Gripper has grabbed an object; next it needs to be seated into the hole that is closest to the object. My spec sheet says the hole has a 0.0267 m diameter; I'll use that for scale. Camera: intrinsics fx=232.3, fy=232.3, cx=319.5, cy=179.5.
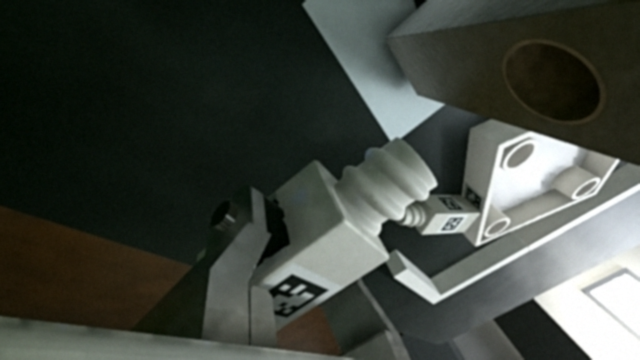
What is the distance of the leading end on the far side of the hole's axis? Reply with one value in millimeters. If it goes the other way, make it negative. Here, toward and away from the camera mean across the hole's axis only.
-2.5
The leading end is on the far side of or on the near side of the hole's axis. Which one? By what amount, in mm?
Near side, 2.5 mm
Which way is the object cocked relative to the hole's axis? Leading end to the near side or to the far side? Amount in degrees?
Far side, 1 degree
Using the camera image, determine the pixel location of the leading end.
(415, 160)
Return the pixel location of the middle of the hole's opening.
(545, 84)
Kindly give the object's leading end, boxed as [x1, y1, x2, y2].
[396, 136, 437, 185]
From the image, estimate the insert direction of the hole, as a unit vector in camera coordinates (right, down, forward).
[0.76, -0.61, -0.22]
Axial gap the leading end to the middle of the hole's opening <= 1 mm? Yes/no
No
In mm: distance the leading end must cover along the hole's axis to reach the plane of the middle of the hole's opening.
40.7 mm
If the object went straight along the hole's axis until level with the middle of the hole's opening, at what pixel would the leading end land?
(539, 70)
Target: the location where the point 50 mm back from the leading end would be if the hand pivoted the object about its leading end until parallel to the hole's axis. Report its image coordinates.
(299, 245)
